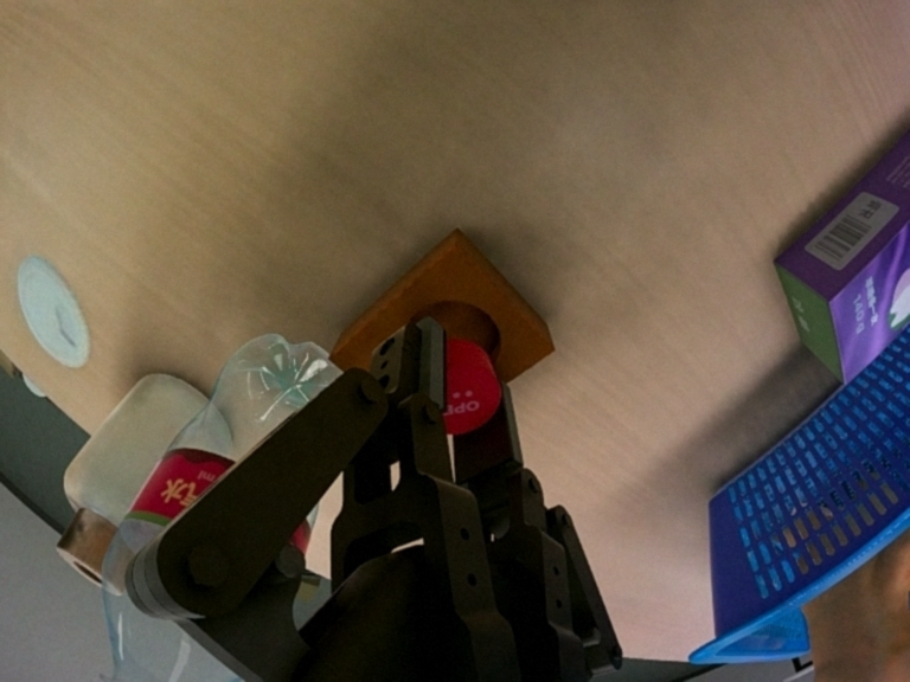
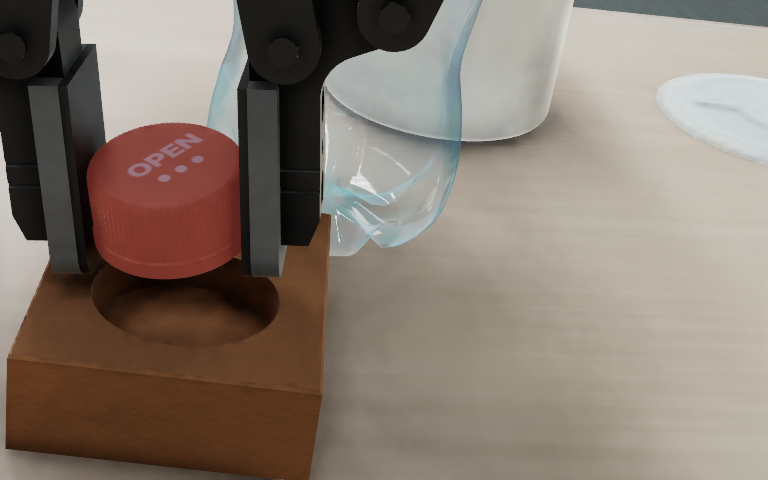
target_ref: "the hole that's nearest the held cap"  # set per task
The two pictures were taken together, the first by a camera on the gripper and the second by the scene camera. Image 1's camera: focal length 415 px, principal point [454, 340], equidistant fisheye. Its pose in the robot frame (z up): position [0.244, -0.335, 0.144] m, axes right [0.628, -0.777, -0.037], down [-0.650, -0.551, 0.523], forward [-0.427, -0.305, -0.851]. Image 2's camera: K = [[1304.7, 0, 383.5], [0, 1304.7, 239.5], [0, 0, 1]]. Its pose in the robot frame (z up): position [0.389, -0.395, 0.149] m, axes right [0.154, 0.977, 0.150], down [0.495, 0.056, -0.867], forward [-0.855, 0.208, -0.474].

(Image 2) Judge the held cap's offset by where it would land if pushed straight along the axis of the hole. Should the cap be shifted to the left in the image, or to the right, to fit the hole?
It should be shifted to the right.

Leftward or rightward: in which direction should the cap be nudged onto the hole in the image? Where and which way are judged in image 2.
Rightward

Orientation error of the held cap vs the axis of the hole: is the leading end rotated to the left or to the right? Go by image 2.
right

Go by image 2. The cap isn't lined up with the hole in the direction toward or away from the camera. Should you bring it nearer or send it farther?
Nearer

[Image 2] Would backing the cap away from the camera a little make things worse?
Yes

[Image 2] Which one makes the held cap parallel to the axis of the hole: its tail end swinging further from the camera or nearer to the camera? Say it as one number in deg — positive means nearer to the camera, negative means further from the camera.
-9

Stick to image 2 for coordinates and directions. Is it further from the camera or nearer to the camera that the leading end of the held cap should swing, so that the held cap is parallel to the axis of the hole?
nearer
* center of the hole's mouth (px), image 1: [451, 344]
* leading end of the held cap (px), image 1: [449, 375]
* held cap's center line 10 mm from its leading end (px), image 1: [455, 393]
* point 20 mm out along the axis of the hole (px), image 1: [448, 378]
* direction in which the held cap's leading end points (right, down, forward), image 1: [-0.19, -0.51, 0.84]
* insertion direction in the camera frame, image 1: [0.04, -0.52, 0.85]
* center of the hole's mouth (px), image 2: [186, 294]
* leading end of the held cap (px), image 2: [173, 229]
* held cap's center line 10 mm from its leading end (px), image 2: [168, 185]
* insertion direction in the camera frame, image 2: [-0.15, 0.87, 0.47]
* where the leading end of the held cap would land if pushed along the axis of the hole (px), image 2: [169, 281]
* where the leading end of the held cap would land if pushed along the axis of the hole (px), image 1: [451, 357]
